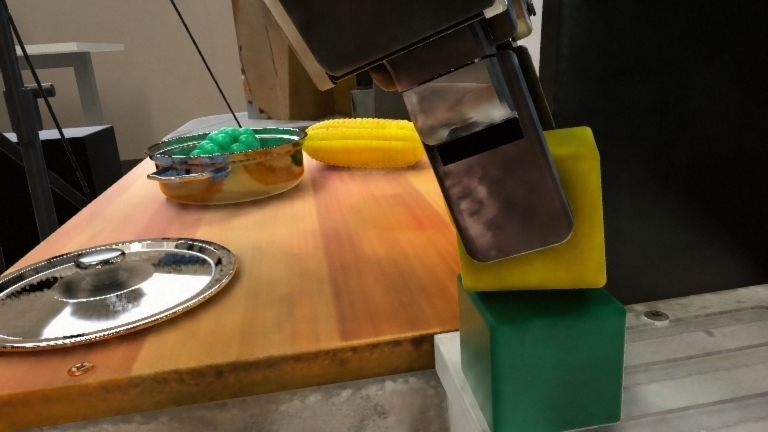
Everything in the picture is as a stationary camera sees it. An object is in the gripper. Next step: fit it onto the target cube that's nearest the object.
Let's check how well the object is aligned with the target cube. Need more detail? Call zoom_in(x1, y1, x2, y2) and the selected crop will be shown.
zoom_in(440, 152, 720, 432)
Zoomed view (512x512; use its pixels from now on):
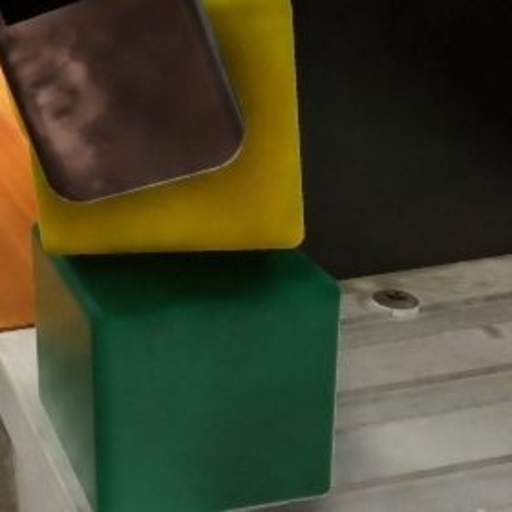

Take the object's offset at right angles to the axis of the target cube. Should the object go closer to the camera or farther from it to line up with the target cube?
Closer

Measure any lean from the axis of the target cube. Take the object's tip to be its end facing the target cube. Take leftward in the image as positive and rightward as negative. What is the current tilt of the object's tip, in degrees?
-6°

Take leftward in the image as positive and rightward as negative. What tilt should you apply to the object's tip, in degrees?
6°

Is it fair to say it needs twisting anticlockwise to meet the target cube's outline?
Yes

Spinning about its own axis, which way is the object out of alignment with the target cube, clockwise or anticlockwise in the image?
It's out clockwise.
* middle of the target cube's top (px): [173, 244]
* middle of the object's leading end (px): [173, 207]
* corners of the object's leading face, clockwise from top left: [72, 173], [290, 161], [305, 252], [39, 260]
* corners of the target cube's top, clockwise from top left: [29, 213], [233, 190], [348, 282], [96, 313]
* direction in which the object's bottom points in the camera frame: [0.17, 0.95, 0.27]
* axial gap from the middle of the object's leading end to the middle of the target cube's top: 2.9 mm
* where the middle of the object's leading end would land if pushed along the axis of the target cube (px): [172, 228]
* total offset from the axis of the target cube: 5.0 mm
